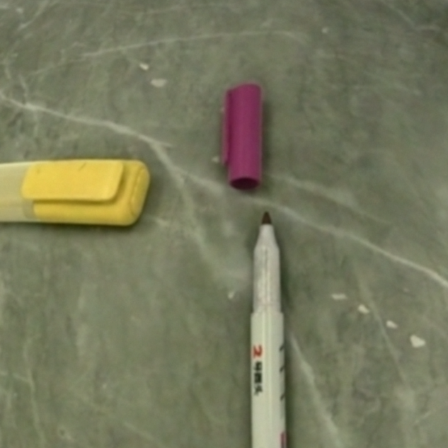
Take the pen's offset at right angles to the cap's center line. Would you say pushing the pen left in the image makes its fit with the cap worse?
No
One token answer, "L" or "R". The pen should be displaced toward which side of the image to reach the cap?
L
